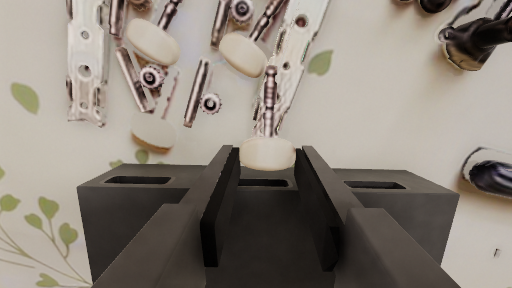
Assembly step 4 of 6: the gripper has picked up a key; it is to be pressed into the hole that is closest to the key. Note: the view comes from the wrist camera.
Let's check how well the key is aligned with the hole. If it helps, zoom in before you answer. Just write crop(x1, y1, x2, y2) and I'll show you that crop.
crop(160, 10, 340, 190)
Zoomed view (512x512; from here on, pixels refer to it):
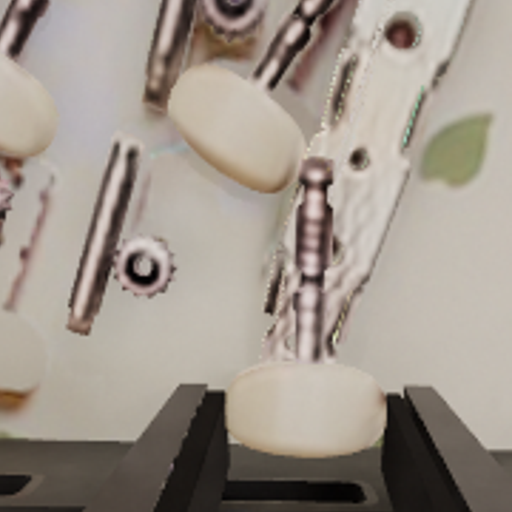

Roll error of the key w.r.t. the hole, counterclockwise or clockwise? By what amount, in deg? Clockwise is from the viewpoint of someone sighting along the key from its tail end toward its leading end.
clockwise, 3°

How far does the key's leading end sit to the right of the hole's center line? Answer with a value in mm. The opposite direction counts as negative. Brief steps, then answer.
Leading end at [303, 454], hole at [281, 490]
Gap along the axis ≈ 6.1 mm
Pushed straight in, it lands at [301, 492]
Its miss has a component of 20.0 px right
Scale that way ≈ 6.66 px/mm
Offset = 20.0 / 6.66 = 3.0 mm
Answer: 3.0

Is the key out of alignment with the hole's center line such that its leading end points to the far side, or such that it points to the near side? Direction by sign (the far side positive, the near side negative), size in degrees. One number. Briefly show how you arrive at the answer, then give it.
If it were straight, the key would be seen about 70° from end-on
It's seen about 76° from end-on
Its tail end leans 76 - 70 = 6° to the far side, so its leading end points to the near side
Answer: -6
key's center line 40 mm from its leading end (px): [313, 173]
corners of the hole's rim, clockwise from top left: [201, 478], [359, 482], [368, 503], [195, 500]
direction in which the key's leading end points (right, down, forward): [-0.03, 0.99, 0.12]
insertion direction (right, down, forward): [-0.03, 0.98, 0.21]
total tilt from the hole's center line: 6°
